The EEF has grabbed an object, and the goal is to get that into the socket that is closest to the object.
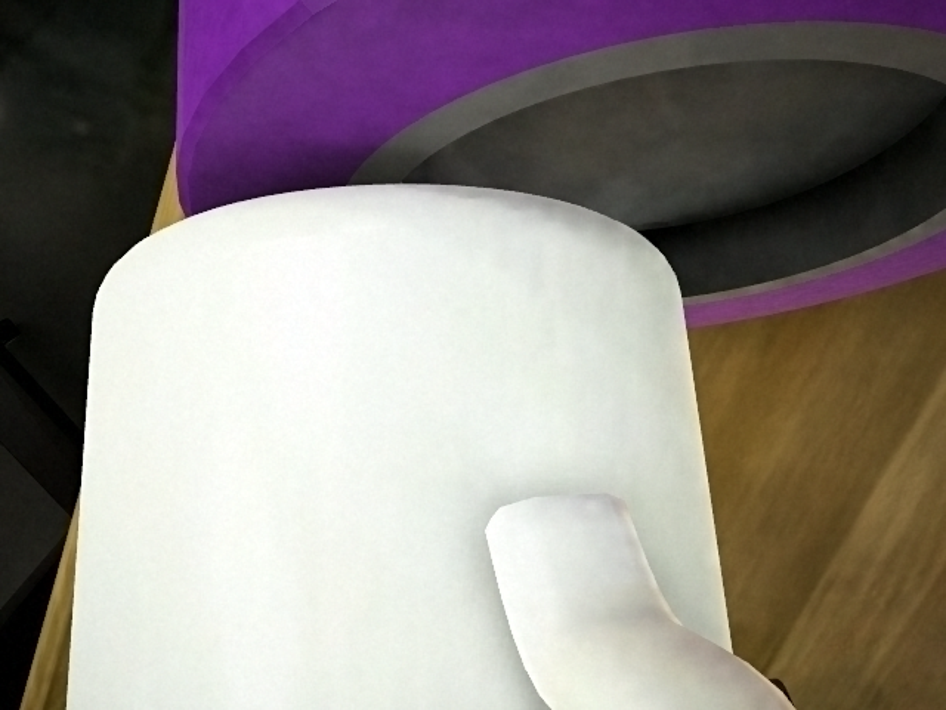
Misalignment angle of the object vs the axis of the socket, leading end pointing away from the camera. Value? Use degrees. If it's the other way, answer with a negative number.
-1.4

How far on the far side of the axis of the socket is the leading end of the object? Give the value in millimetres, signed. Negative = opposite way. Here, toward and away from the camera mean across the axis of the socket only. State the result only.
0
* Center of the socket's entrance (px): (668, 222)
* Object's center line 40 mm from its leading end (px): (415, 614)
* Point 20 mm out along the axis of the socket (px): (690, 386)
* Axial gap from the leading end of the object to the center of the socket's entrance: 3 mm
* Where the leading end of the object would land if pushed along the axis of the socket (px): (397, 251)
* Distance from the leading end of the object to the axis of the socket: 33 mm
